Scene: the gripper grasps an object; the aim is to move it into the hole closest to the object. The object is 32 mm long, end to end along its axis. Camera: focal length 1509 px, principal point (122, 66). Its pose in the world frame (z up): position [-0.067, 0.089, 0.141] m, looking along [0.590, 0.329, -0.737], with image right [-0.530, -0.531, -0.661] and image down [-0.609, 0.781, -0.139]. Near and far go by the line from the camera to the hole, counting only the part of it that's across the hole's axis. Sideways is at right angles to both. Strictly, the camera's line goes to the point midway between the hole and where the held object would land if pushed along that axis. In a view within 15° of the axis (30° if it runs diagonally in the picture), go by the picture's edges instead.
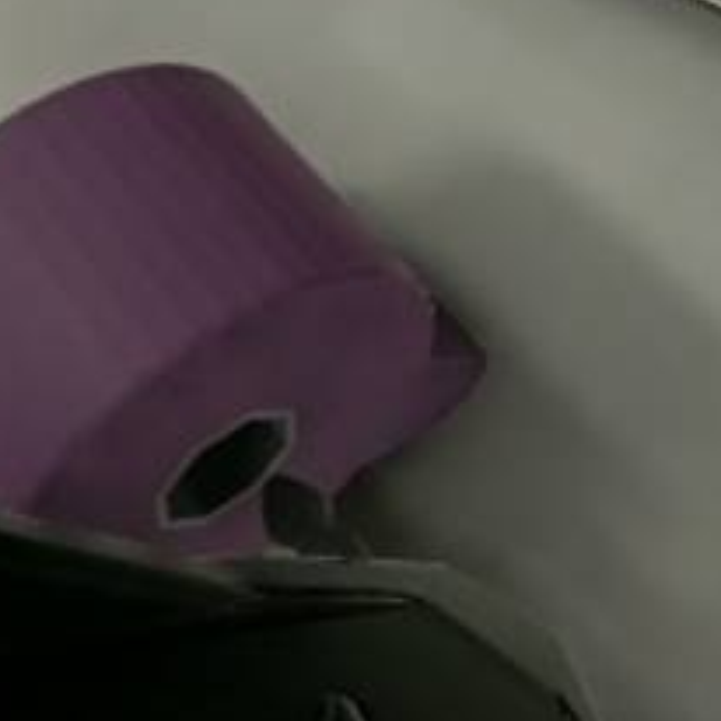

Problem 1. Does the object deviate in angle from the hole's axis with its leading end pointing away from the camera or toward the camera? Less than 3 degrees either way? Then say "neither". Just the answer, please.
neither
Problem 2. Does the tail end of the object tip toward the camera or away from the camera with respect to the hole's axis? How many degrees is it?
Toward, 1 degree
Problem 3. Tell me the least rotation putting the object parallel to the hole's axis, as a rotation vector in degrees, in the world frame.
[0, -1, 0]
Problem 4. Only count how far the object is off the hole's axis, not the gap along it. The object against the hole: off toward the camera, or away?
away
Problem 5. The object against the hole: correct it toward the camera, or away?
toward the camera
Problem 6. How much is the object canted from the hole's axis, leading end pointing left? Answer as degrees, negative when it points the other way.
-1
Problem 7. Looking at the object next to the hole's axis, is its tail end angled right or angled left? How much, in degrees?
Left, 1 degree
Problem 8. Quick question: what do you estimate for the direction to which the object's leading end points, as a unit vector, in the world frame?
[1.00, -0.01, -0.02]
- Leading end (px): (270, 480)
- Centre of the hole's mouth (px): (227, 469)
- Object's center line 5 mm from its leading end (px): (303, 525)
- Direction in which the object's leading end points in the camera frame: [-0.51, -0.61, 0.61]
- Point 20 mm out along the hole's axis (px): (372, 664)
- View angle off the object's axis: 68 degrees
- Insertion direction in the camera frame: [-0.53, -0.61, 0.59]
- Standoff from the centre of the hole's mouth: 1.8 mm
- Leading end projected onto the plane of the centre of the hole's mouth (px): (258, 464)
